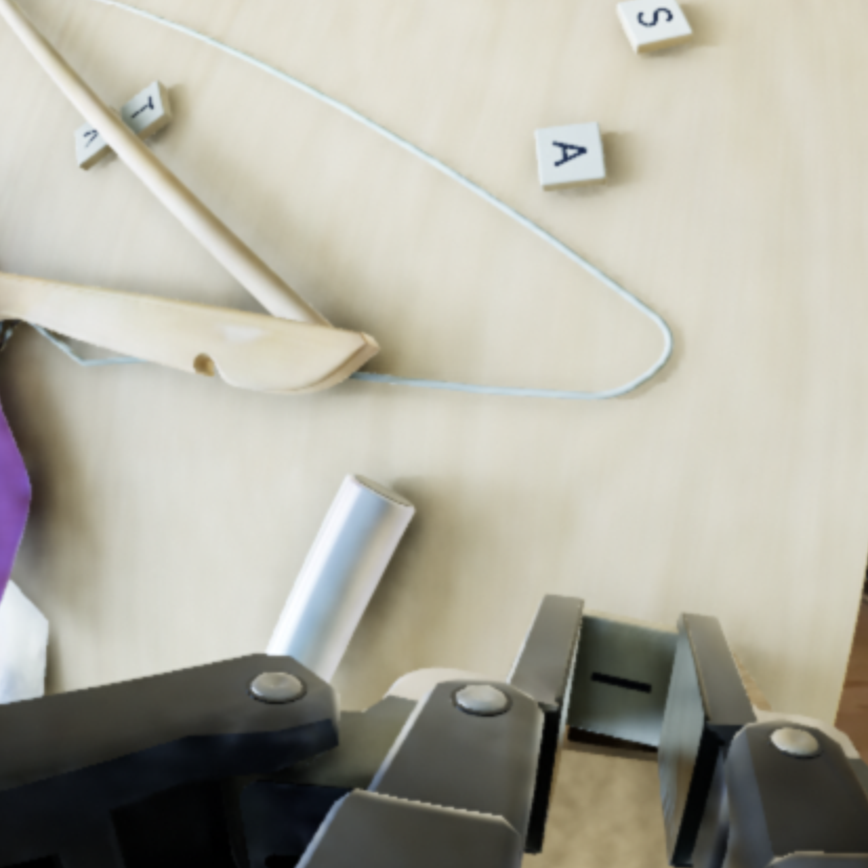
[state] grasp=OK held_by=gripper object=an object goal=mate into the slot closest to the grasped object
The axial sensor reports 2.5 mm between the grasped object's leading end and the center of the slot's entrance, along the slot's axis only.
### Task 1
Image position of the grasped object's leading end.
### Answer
[616, 731]
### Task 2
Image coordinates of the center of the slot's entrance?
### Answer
[629, 740]
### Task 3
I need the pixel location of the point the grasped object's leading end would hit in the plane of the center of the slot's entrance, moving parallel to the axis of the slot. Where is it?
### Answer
[613, 744]
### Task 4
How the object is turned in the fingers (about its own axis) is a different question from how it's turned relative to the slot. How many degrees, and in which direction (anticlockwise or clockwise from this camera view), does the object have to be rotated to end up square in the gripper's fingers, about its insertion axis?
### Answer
14°, anticlockwise
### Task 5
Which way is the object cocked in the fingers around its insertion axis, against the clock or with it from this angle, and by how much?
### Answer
With the clock, 14°
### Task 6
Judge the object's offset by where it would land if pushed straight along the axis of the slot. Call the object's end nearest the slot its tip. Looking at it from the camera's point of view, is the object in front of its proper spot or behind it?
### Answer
front
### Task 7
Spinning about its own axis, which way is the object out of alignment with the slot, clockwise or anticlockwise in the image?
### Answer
It's out clockwise.
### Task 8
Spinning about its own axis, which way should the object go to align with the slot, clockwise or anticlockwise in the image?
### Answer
It should go anticlockwise.
